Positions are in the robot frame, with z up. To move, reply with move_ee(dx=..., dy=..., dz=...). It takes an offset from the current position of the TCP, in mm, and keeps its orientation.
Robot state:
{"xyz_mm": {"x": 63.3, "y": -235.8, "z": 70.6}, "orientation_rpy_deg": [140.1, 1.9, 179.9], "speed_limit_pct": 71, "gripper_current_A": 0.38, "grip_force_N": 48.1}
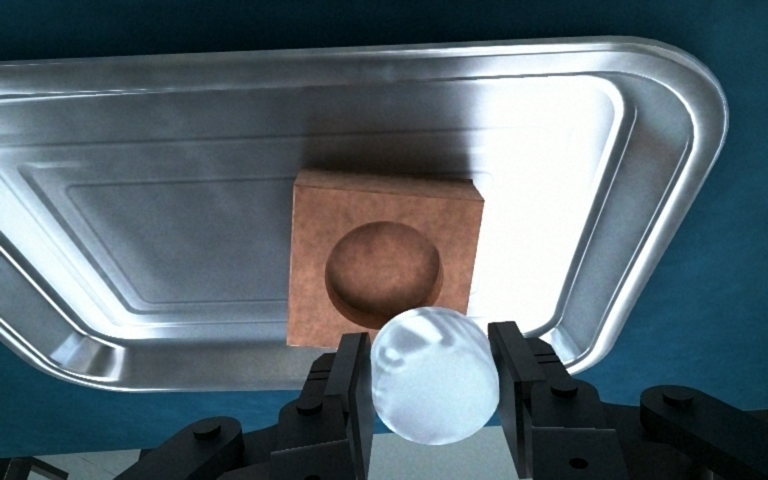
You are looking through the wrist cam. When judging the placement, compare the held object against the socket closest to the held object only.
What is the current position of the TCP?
{"x": 63.3, "y": -235.8, "z": 70.6}
